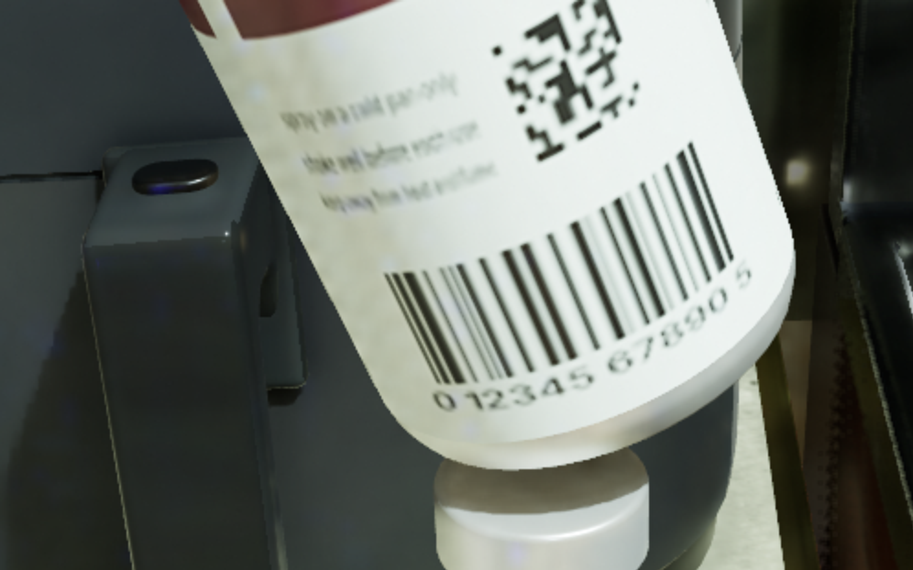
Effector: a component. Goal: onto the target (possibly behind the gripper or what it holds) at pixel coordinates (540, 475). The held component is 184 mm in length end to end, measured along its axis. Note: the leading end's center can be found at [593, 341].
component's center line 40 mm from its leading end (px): [474, 59]
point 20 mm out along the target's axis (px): [536, 328]
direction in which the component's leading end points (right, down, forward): [0.41, 0.76, 0.50]
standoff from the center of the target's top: 11.2 mm
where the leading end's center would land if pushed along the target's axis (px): [594, 419]

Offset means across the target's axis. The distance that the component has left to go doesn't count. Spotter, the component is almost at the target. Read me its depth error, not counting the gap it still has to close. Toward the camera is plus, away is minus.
-13.2 mm

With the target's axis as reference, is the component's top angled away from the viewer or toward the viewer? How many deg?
toward, 5 degrees

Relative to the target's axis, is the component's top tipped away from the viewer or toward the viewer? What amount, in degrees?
toward, 5 degrees

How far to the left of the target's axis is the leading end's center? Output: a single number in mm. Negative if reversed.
-6.7

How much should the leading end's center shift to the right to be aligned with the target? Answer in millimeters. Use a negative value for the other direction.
-6.7
